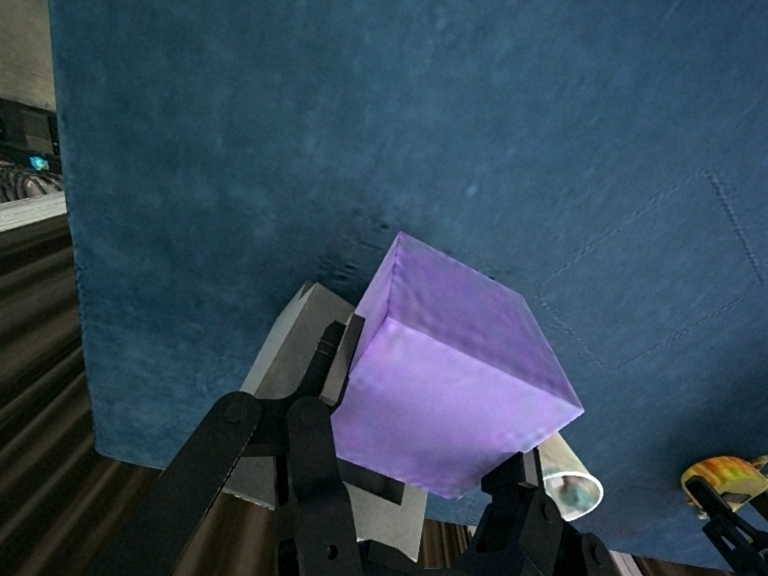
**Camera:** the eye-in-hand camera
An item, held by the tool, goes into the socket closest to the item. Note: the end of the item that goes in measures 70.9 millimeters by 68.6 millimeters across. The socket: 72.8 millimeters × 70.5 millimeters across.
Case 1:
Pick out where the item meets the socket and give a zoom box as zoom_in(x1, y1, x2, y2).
zoom_in(110, 126, 560, 576)
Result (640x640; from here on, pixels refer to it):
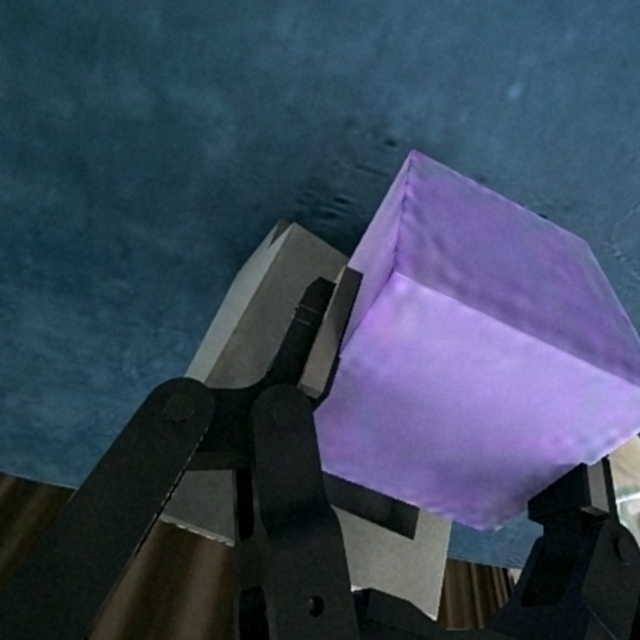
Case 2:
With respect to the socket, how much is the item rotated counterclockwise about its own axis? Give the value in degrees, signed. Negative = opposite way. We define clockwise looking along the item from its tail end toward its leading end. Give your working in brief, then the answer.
Across its leading end, its midline runs from [307, 359] to [482, 433]
Matched to the socket, that would run from [306, 361] to [482, 431]
So it's rolled about 1° clockwise
=> -1
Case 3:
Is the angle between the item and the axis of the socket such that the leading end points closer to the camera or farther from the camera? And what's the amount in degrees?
closer, 1°
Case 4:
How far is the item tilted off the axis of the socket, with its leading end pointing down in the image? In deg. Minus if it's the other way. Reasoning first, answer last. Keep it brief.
Leading end at [397, 397]
50 mm back along its center line: [473, 305]
If it were straight, that would be at [503, 372]
The difference has a component of 73.2 px up in the image
At about 3.6 px/mm, that's 73.2 / 3.6 = 20.3 mm
Its tail end leans asin(20.3 / 50) = 24° that way, so its leading end points down in the image
=> +24
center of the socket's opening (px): [364, 406]
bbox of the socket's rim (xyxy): [241, 287, 447, 541]
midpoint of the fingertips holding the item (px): [454, 337]
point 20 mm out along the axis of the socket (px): [393, 399]
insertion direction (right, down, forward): [-0.57, 0.41, 0.71]
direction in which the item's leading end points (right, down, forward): [-0.45, 0.74, 0.50]
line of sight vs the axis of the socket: 33°
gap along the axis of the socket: 23.7 mm
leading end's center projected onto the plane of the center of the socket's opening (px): [362, 406]
